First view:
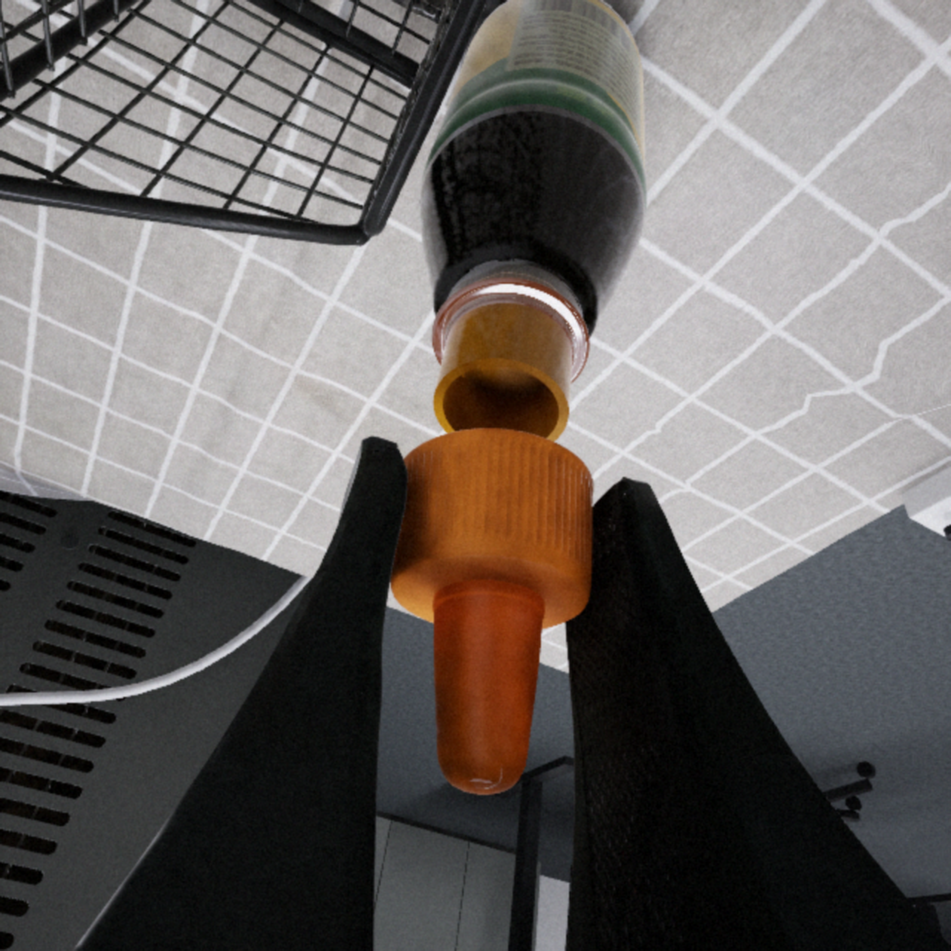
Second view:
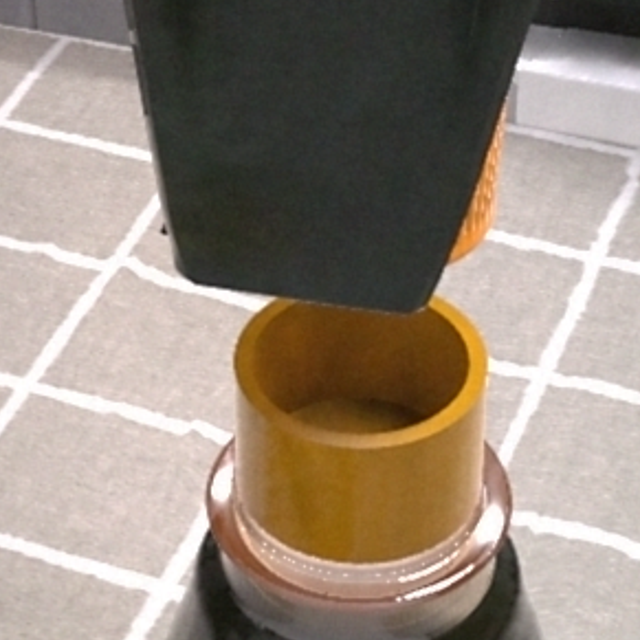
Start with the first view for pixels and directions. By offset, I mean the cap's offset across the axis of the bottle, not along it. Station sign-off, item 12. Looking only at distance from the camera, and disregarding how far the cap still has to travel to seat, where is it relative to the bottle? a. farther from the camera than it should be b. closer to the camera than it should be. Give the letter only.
b
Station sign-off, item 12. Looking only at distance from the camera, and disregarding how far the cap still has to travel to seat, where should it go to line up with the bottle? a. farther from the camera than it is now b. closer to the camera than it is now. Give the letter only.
a
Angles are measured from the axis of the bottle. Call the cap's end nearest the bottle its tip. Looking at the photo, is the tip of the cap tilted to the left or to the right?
To the left.
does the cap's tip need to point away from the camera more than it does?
yes
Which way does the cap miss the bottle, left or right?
right
